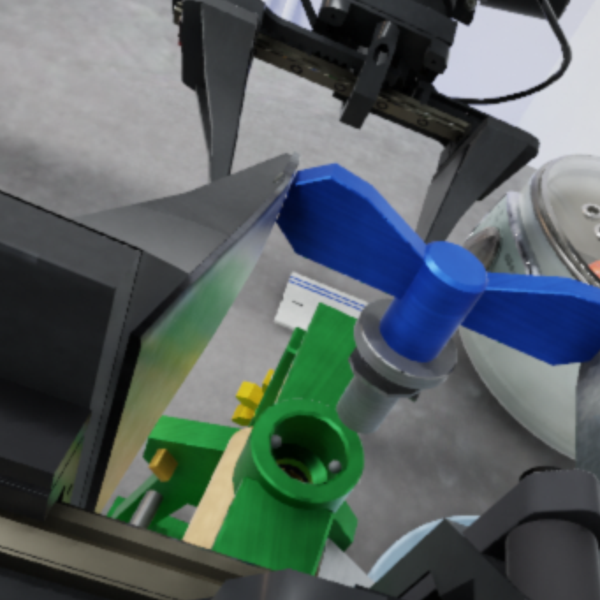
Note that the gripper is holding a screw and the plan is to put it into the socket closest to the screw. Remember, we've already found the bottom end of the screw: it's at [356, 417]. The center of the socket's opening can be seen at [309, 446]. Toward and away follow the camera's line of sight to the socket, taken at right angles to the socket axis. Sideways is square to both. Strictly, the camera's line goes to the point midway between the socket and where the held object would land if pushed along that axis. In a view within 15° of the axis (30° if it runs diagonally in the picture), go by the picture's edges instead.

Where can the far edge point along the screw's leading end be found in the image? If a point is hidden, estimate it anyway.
[365, 403]
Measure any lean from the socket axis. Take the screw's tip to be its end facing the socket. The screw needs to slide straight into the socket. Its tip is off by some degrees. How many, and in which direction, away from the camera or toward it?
4 degrees, toward the camera.
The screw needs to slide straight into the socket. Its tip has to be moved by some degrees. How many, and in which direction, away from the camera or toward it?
4 degrees, away from the camera.
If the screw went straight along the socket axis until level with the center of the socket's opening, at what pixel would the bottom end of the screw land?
[341, 440]
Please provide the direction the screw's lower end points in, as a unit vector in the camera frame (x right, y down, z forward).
[-0.42, 0.67, 0.61]
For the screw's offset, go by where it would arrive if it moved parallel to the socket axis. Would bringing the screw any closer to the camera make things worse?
No
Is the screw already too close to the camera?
No
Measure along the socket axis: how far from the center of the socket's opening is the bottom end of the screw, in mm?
10.8 mm
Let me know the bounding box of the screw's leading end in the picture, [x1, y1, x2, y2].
[334, 398, 378, 437]
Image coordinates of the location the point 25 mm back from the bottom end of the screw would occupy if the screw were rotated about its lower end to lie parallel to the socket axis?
[397, 356]
